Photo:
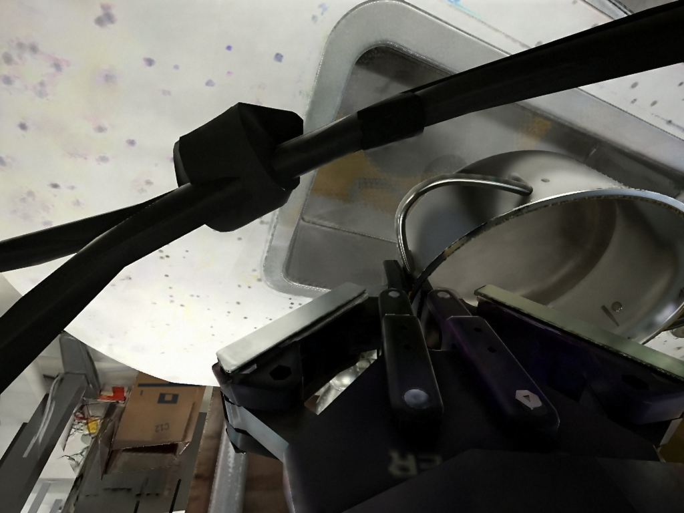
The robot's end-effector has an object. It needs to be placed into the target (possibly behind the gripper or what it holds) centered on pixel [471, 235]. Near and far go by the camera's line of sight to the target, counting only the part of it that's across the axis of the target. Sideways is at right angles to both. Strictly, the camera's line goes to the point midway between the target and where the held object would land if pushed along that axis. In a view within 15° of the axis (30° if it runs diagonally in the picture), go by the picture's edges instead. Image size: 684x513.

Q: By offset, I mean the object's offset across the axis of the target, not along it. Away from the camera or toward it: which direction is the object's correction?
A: Away from the camera.

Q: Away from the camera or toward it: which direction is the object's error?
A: Toward the camera.

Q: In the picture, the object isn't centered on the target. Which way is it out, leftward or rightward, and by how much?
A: Rightward, 8.2 mm

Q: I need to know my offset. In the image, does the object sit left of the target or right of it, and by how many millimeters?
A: Right of it, 8.2 mm

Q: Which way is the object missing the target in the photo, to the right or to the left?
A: It's missing it to the right.

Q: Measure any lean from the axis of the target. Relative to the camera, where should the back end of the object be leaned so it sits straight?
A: Away from the camera

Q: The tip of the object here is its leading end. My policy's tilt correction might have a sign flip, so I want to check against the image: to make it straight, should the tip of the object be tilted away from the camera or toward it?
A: The tip should be tilted toward the camera.
